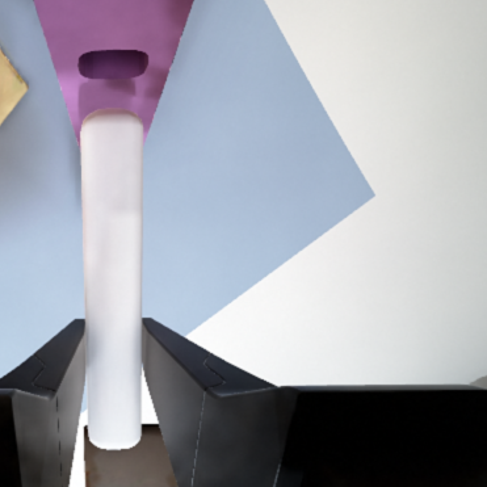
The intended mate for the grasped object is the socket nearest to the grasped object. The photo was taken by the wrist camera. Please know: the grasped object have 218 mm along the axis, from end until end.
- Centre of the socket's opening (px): (112, 65)
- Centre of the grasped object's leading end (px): (111, 109)
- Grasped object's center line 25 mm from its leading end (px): (112, 191)
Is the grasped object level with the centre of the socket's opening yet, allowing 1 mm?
No
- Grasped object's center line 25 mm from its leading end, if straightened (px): (111, 190)
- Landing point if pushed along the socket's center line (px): (111, 73)
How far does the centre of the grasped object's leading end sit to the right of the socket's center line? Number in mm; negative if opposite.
-0.5
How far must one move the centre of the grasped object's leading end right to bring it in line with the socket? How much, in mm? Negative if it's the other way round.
+0.5
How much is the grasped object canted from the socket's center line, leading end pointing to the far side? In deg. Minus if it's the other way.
-3
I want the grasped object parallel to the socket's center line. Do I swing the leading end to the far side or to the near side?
Far side
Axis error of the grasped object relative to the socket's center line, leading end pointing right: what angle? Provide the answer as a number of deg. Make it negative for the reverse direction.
0
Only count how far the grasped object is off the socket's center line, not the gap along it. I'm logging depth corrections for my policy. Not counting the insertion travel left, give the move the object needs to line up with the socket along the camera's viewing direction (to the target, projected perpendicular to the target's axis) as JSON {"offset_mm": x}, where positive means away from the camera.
{"offset_mm": -3.8}
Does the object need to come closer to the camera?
Yes.
